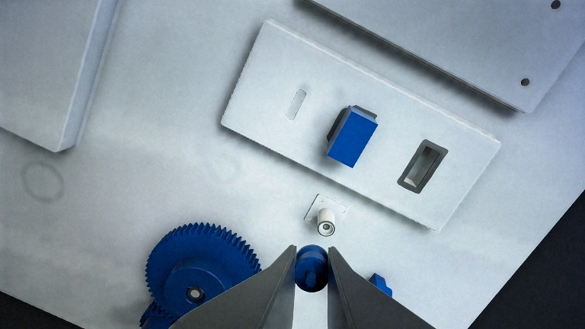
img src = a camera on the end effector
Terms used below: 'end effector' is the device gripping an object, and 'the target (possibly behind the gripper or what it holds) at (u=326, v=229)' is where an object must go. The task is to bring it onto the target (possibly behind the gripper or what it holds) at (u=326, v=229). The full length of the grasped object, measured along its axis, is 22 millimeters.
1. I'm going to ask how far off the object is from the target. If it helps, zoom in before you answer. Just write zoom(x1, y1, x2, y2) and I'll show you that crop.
zoom(270, 209, 390, 329)
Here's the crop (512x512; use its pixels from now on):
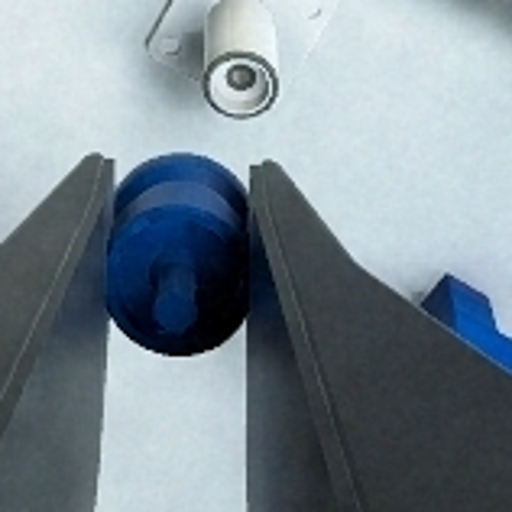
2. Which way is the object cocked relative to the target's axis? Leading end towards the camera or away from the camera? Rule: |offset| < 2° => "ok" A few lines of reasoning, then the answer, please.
If it were straight, the object would be seen about 33° from end-on
It's seen about 18° from end-on
Its tail end leans 33 - 18 = 15° towards the camera, so its leading end points away from the camera
So: Away
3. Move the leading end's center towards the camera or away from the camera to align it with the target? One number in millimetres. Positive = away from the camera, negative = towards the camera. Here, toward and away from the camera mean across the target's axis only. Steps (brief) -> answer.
Leading end at (181, 226), target at (240, 87)
Gap along the axis ≈ 23.9 mm
Pushed straight on, it lands at (188, 106)
Its miss has a component of 21.1 px away from the camera
Scale that way ≈ 8.08 px/mm
Offset = 21.1 / 8.08 = 2.6 mm
So: -2.6
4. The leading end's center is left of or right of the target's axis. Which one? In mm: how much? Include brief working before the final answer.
Leading end at (181, 226), target at (240, 87)
Gap along the axis ≈ 23.9 mm
Pushed straight on, it lands at (188, 106)
Its miss has a component of 51.5 px left
Scale that way ≈ 9.05 px/mm
Offset = 51.5 / 9.05 = 5.7 mm
So: Left, 5.7 mm
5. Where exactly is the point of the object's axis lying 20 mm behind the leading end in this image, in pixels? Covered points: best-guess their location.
(175, 304)
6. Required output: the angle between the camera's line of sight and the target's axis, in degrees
28°
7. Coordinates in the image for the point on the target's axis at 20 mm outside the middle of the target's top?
(241, 183)
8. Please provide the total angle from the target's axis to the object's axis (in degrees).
14°
